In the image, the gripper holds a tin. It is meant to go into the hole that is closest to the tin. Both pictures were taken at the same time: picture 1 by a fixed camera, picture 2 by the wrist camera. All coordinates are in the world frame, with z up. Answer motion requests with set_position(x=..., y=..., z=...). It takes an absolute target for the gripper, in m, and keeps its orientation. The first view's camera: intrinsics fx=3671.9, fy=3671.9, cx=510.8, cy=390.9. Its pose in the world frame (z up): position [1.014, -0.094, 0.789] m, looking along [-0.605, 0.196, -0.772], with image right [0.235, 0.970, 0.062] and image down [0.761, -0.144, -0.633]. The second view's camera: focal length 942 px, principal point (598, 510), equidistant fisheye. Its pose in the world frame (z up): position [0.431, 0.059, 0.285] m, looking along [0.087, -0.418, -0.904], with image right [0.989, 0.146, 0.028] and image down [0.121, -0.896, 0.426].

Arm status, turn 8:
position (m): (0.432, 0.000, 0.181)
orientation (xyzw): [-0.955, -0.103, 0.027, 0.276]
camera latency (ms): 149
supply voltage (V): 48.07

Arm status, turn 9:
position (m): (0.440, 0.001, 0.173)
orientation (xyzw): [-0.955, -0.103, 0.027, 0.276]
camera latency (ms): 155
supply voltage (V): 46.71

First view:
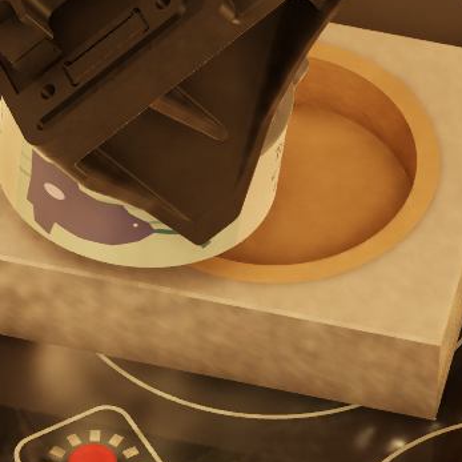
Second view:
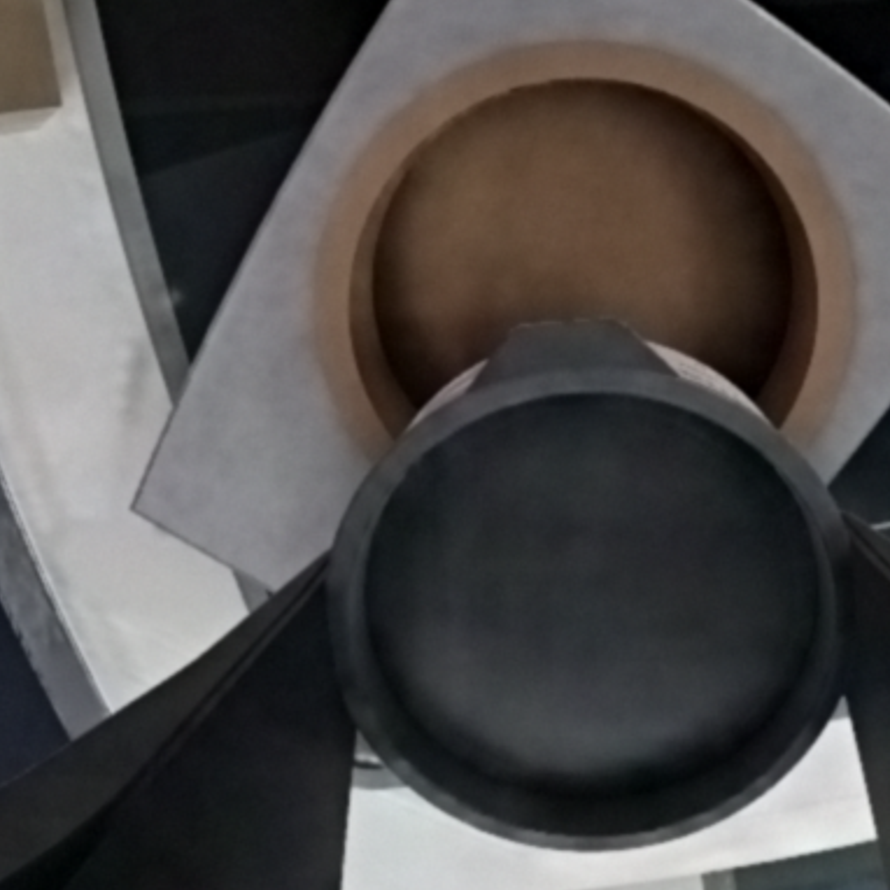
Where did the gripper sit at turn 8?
(0.432, 0.000, 0.181)
